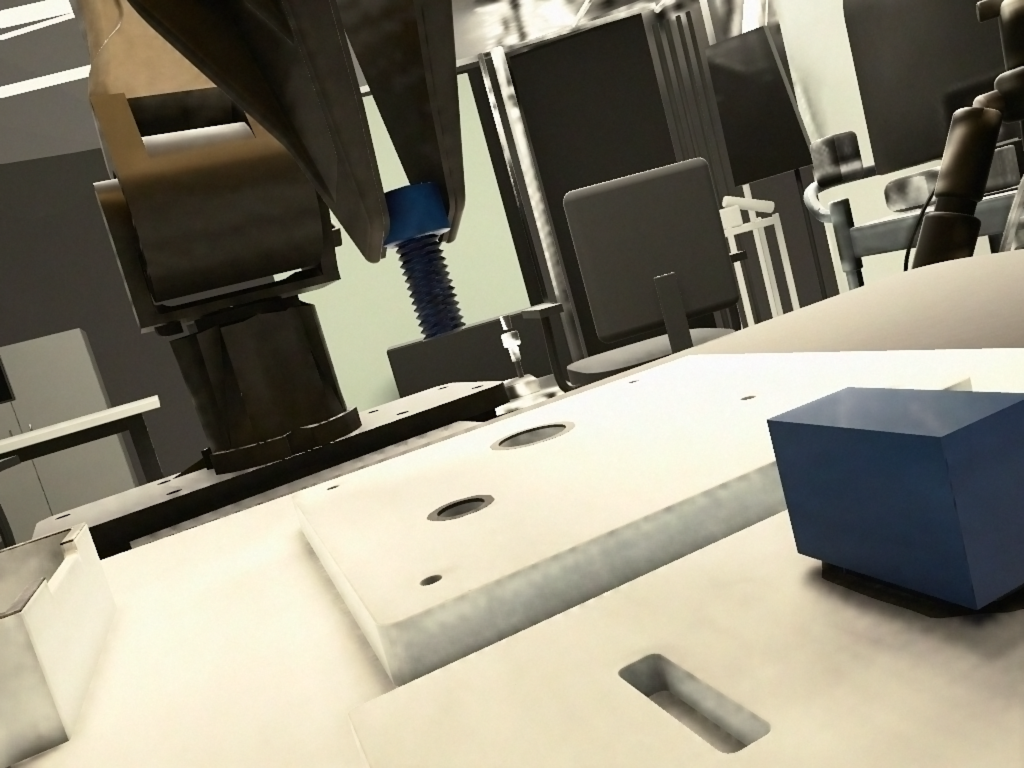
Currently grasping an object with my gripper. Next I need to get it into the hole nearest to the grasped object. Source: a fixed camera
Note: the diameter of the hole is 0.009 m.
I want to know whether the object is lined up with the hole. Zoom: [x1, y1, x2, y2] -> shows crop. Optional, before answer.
[240, 150, 770, 680]
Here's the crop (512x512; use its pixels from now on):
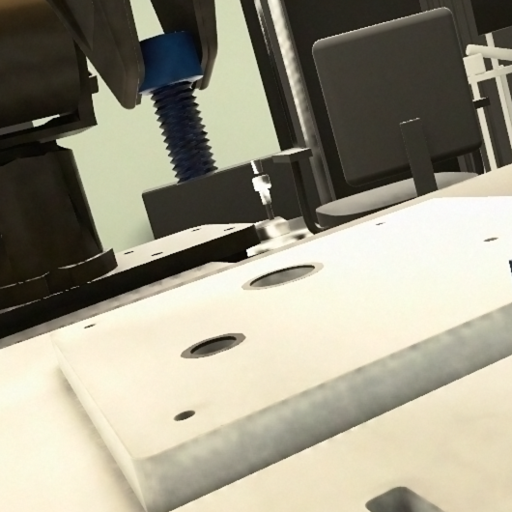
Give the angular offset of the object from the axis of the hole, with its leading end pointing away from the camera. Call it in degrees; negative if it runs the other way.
-1
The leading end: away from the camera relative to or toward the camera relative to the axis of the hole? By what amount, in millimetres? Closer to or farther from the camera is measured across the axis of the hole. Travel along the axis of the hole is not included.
Toward, 4 mm
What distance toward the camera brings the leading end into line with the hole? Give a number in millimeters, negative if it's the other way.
-4
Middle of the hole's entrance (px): (213, 345)
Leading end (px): (198, 178)
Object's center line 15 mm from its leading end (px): (173, 97)
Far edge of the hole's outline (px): (212, 339)
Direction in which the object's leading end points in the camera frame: [0.28, 0.95, 0.11]
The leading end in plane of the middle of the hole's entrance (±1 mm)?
No
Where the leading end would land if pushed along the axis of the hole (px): (245, 342)
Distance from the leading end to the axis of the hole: 7 mm
